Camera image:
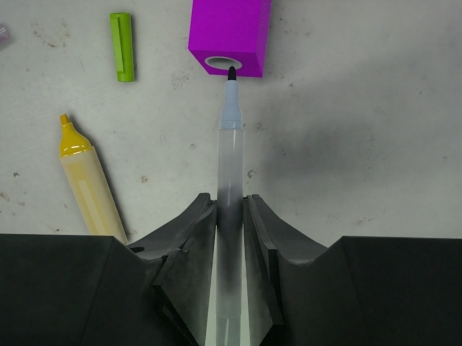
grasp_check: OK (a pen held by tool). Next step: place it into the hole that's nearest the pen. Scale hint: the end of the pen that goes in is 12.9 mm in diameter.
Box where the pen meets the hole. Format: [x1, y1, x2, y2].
[160, 40, 280, 160]
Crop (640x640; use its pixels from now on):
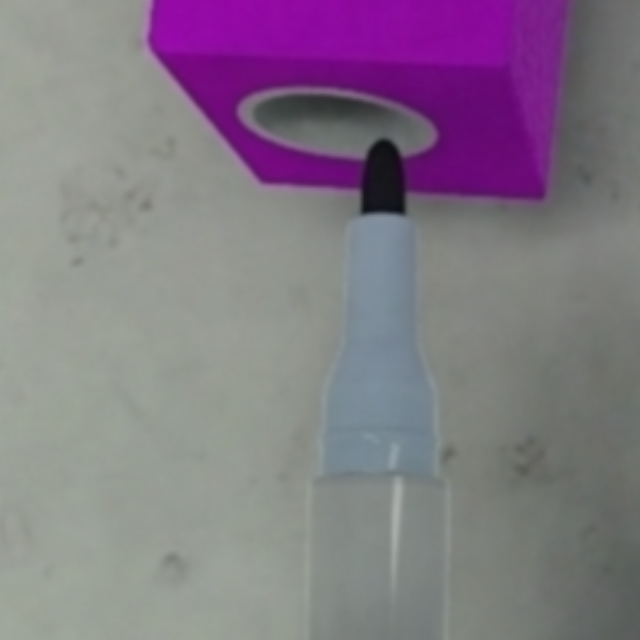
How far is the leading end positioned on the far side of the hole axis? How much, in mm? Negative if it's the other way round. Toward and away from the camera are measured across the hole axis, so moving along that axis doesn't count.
-4
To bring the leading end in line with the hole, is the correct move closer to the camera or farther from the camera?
farther
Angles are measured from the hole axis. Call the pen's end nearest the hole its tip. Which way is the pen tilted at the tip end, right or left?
Left
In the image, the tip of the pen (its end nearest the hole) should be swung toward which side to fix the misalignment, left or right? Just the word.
right
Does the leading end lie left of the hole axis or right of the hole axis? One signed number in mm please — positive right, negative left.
+4
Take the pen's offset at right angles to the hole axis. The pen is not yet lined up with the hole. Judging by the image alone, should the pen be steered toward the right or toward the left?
Toward the left
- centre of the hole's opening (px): [337, 125]
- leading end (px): [384, 139]
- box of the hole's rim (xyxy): [251, 93, 422, 154]
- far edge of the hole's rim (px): [335, 151]
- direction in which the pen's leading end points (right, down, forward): [0.02, -1.00, -0.03]
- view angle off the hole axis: 72 degrees
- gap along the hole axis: 2 mm
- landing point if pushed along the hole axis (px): [386, 118]
